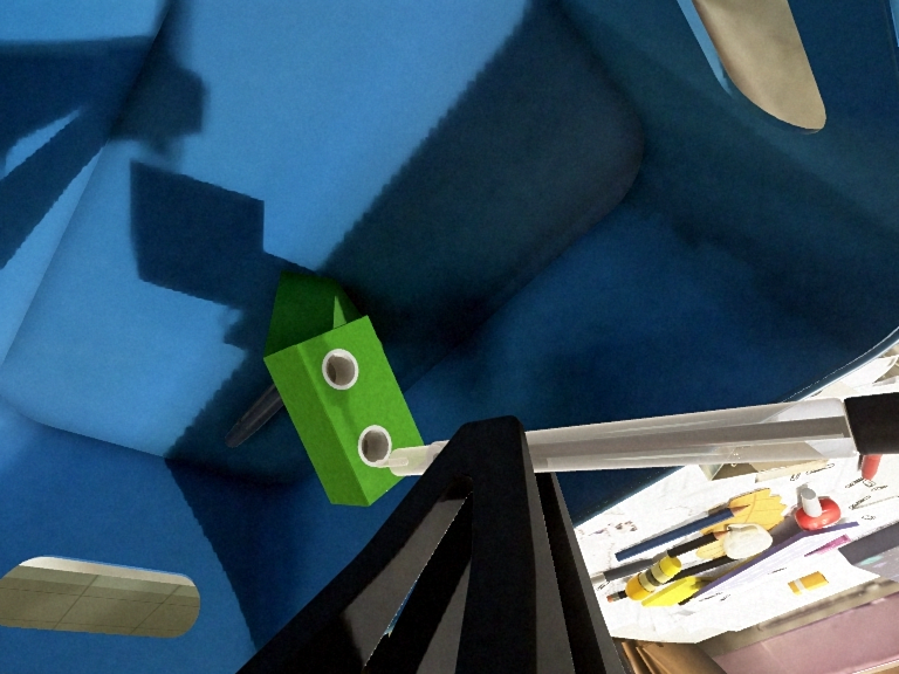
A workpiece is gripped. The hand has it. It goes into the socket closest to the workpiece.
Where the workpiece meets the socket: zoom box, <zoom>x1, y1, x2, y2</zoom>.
<zoom>320, 390, 450, 520</zoom>
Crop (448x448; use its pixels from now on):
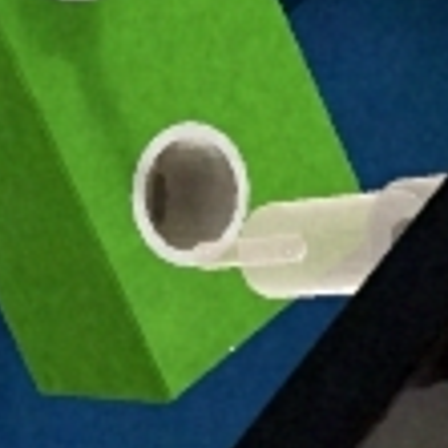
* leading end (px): [196, 256]
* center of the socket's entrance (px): [192, 193]
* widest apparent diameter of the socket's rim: 115 px
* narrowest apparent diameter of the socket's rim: 92 px
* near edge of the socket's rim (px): [144, 195]
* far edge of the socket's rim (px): [238, 191]
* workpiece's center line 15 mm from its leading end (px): [330, 245]
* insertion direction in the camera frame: [-0.70, 0.21, 0.68]
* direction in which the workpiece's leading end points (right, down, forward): [-0.75, 0.23, 0.62]
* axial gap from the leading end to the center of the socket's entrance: 2.9 mm
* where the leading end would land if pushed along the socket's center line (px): [174, 256]

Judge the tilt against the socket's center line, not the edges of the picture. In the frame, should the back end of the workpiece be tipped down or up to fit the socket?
down

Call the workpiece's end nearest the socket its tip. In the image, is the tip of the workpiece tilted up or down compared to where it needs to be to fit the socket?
down

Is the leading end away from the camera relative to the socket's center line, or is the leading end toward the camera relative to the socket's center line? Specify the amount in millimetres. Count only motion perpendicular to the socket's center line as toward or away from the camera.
toward, 1.8 mm

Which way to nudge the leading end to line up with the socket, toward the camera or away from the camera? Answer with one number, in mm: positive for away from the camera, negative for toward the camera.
1.8

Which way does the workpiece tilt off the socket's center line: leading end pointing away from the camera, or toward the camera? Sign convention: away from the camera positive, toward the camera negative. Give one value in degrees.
-4

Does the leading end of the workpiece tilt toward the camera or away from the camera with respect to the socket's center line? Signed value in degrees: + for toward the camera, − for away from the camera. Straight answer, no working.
4
